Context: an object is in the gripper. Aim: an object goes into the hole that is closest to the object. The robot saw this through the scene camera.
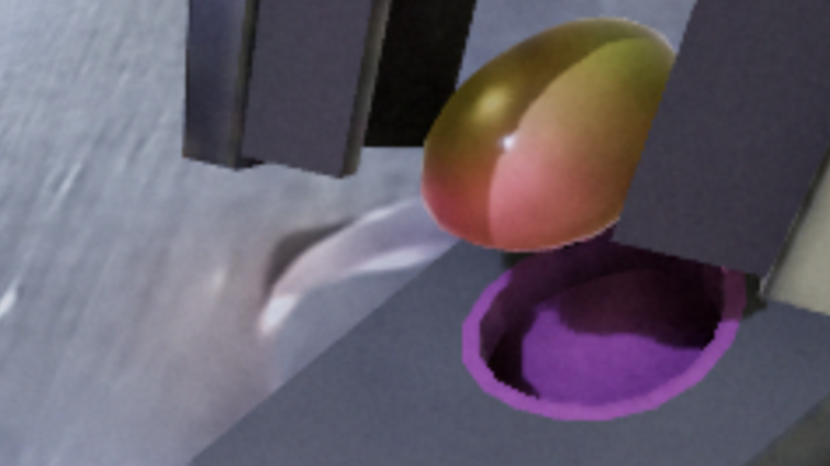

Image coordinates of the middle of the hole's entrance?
[597, 310]
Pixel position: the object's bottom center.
[554, 162]
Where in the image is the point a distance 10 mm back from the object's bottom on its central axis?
[539, 58]
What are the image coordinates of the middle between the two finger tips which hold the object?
[516, 157]
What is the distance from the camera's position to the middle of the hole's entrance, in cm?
8.6 cm
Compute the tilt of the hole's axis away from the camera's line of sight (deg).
39.7
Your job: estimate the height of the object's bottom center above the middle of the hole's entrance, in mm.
18.0
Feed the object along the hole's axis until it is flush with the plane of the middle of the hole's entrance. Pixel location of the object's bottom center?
[571, 308]
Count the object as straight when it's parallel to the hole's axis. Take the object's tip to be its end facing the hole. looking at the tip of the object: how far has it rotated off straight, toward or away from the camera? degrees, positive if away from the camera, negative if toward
+3.5°
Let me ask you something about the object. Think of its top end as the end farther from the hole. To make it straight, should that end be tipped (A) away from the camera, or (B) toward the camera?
A
